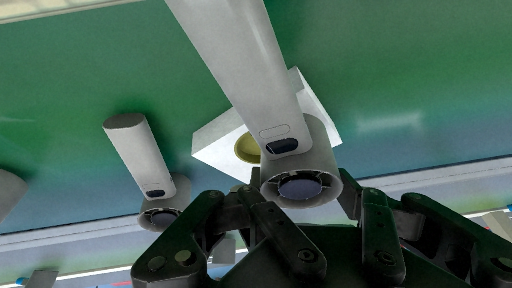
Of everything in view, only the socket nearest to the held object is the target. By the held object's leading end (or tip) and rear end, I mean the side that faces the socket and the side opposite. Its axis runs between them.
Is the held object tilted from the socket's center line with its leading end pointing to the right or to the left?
right
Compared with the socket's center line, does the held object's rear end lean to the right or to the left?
left
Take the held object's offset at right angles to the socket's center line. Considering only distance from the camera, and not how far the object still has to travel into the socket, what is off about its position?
It is too close to the camera
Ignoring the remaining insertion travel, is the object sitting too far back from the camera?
No.
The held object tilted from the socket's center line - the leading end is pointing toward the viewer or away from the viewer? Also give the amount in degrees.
away, 5°
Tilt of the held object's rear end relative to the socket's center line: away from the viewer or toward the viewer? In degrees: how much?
toward, 5°
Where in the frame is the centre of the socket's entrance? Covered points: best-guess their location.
[265, 147]
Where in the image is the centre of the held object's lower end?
[293, 136]
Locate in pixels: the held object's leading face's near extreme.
[290, 112]
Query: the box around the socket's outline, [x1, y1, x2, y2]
[236, 127, 294, 163]
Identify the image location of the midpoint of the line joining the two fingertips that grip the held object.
[296, 176]
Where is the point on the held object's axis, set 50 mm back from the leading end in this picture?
[299, 187]
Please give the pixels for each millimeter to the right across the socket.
1.0
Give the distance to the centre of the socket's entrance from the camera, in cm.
21.0 cm
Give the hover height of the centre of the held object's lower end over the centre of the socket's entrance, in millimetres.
8.9 mm
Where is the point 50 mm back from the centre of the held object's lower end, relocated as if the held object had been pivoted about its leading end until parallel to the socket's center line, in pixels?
[308, 188]
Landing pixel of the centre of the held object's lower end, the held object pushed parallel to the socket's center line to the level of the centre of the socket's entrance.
[290, 128]
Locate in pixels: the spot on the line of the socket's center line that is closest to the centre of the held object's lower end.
[267, 154]
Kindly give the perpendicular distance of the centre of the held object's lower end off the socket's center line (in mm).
33.2 mm
